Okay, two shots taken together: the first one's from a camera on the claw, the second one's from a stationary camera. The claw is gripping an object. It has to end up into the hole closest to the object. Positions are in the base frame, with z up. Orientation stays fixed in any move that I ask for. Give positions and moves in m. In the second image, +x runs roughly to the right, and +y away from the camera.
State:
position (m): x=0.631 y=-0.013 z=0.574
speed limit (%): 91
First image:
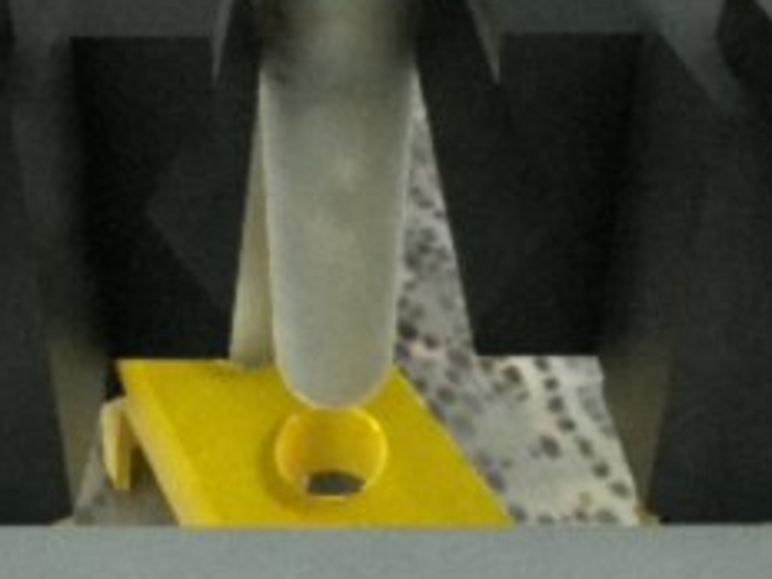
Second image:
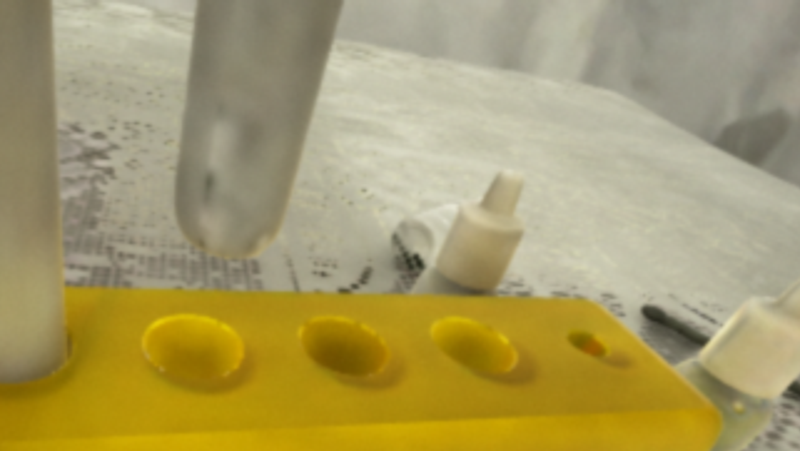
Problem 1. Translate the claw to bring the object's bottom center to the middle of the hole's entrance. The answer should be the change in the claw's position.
x=-0.002 y=0.000 z=-0.020
